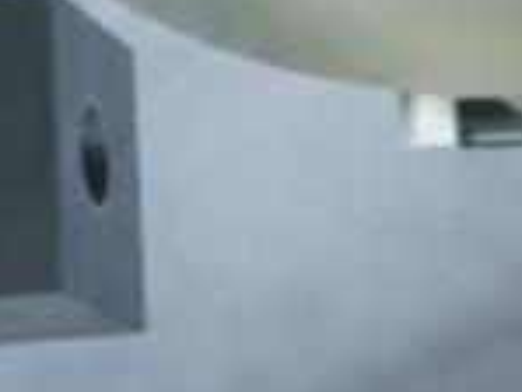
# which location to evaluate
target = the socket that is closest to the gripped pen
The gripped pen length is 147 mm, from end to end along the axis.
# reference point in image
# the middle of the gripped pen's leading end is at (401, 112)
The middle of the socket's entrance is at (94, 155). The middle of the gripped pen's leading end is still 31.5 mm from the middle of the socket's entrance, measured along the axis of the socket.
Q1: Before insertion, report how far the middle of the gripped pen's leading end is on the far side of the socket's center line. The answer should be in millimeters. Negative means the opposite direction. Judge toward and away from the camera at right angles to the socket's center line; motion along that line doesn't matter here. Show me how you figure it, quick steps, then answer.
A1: Leading end at (401, 112), socket at (94, 155)
Gap along the axis ≈ 31.5 mm
Pushed straight in, it lands at (79, 144)
Its miss has a component of 13.5 px nearer to the camera
Scale that way ≈ 2.77 px/mm
Offset = 13.5 / 2.77 = 4.9 mm
Final answer: -4.9
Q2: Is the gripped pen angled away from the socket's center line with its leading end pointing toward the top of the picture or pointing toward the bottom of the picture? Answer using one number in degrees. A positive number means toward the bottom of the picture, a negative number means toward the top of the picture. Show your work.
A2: Leading end at (401, 112)
10 mm back along its center line: (508, 109)
If it were straight, that would be at (507, 101)
The difference has a component of 7.8 px toward the bottom of the picture
At about 10.74 px/mm, that's 7.8 / 10.74 = 0.7 mm
Its rear end leans asin(0.7 / 10) = 4° that way, so its leading end points toward the top of the picture
Final answer: -4
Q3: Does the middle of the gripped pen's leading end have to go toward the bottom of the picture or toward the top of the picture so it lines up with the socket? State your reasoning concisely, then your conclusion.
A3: Leading end at (401, 112), socket at (94, 155)
Gap along the axis ≈ 31.5 mm
Pushed straight in, it lands at (79, 144)
Its miss has a component of 12.2 px toward the top of the picture
Scale that way ≈ 10.32 px/mm
Offset = 12.2 / 10.32 = 1.2 mm
Final answer: Down
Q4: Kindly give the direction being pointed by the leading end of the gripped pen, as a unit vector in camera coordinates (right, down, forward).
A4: [-0.98, 0.02, 0.18]
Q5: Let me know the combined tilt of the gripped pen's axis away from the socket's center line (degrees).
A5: 6°
